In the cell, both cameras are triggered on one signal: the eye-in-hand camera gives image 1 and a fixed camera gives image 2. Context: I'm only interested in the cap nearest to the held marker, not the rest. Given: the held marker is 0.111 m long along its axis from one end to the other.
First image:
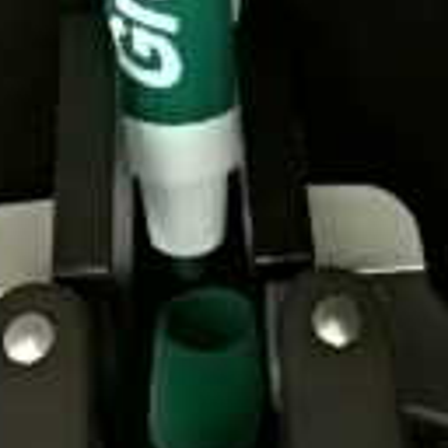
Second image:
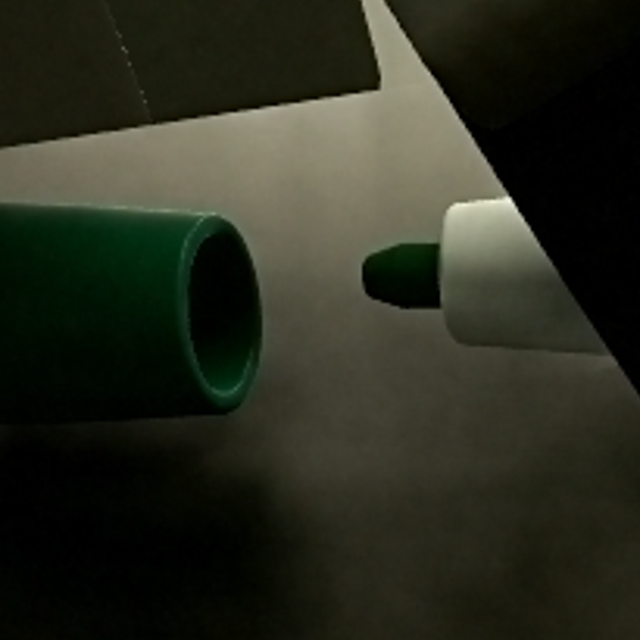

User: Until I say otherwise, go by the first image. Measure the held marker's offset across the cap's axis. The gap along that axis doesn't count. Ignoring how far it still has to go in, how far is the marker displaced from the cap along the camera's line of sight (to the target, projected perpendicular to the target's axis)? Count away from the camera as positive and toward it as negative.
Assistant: -2 mm

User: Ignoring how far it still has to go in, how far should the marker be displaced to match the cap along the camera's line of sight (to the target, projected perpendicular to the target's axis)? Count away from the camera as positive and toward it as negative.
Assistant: +2 mm

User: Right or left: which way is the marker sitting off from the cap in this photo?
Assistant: left

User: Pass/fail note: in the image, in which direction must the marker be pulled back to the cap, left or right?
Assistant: Right
